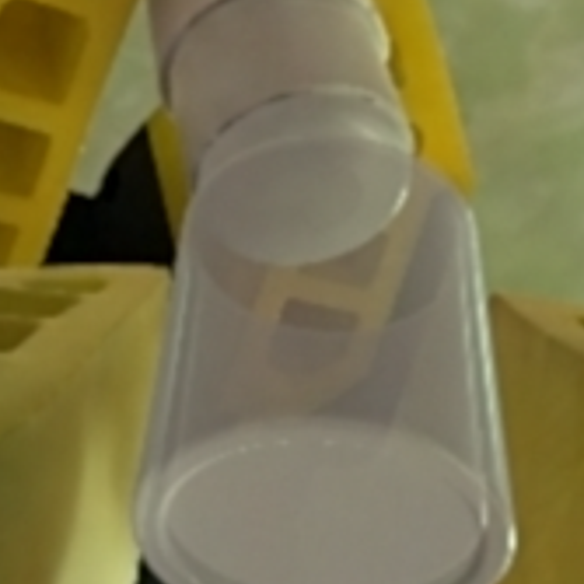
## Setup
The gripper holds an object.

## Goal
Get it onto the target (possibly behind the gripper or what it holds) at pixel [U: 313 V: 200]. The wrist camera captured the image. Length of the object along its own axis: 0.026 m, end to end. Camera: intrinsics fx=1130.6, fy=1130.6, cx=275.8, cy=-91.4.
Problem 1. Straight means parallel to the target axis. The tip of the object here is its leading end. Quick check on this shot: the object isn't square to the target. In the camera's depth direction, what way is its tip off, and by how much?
Away from the camera, 6°

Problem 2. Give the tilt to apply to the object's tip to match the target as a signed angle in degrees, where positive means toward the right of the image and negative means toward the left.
-15°

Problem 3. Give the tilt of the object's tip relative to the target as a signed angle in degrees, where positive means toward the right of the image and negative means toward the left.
+15°

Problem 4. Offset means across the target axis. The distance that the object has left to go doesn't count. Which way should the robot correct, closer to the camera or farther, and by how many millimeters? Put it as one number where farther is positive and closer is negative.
+3.6 mm

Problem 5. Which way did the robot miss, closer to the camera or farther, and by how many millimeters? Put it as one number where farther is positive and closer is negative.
-3.6 mm
